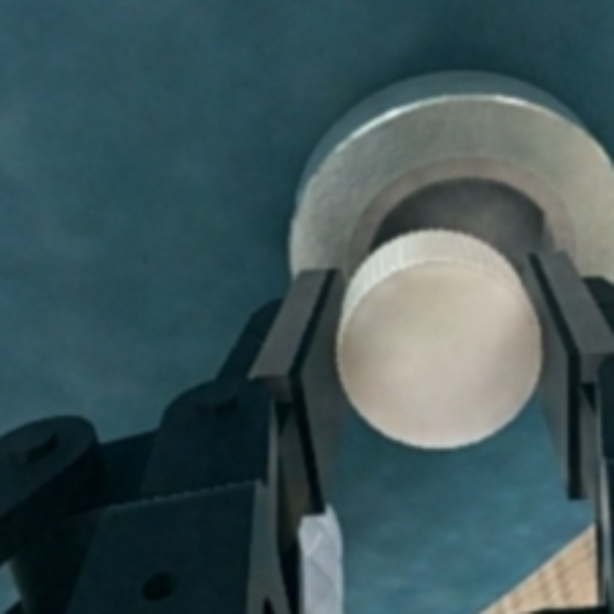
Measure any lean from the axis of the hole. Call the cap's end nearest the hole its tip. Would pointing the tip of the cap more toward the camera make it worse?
No

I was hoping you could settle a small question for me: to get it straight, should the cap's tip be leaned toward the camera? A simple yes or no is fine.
Yes

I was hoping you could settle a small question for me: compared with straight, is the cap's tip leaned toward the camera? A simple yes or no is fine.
No

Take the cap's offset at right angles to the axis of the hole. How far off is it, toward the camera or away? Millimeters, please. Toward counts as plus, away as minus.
-1.6 mm

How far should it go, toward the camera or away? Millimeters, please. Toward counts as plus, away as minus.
+1.6 mm

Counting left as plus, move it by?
-6.9 mm

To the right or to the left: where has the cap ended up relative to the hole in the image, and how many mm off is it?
To the left, 6.9 mm
